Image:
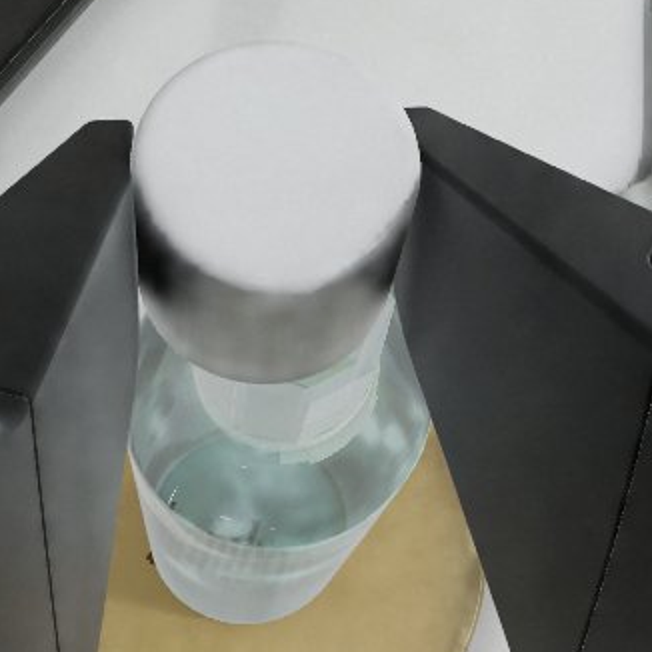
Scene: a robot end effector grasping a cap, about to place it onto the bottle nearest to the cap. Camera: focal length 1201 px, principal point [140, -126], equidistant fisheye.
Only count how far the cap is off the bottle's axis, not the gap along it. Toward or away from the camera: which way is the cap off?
Away from the camera

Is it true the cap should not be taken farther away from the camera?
Yes

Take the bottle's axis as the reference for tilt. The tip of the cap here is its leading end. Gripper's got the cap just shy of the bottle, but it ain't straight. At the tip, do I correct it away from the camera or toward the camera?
Away

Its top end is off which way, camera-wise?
Away from the camera.

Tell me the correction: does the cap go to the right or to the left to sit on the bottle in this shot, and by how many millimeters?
To the right, 4 millimeters

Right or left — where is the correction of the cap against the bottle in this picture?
Right
